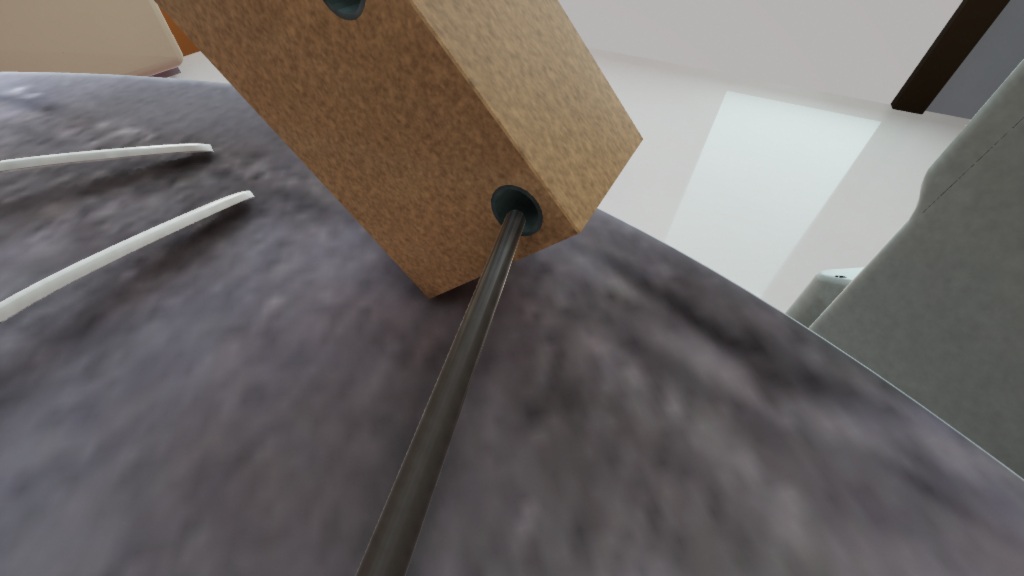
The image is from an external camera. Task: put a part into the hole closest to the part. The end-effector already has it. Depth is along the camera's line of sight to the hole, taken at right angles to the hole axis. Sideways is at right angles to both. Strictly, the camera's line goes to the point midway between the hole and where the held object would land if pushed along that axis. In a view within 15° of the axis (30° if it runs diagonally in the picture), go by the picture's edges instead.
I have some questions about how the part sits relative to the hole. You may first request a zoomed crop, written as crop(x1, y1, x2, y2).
crop(390, 170, 580, 360)
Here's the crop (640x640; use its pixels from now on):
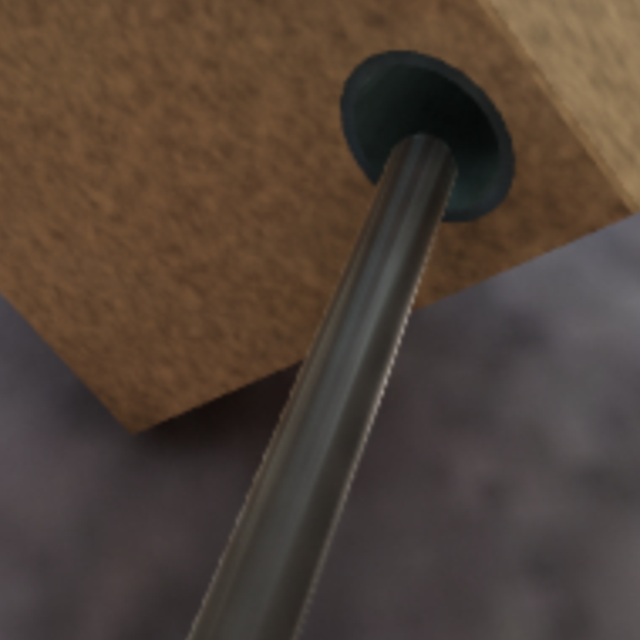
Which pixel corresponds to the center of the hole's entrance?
[425, 140]
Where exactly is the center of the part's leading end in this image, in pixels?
[427, 155]
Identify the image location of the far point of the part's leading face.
[409, 176]
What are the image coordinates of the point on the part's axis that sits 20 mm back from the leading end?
[336, 395]
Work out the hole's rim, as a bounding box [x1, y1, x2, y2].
[353, 64, 500, 210]
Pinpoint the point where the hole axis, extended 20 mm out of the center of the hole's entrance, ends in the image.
[237, 350]
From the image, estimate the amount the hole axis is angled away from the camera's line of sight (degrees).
44.0 degrees
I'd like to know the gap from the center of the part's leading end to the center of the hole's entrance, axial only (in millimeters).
0.7 mm
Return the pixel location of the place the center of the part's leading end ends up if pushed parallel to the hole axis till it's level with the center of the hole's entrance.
[433, 148]
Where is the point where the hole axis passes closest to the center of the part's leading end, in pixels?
[419, 146]
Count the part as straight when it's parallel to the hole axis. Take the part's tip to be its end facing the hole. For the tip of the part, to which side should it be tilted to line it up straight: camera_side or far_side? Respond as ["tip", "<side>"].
["tip", "camera_side"]
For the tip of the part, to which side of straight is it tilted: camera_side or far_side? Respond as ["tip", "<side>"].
["tip", "far_side"]
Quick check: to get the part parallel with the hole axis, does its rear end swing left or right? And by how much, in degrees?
left, 12.5 degrees
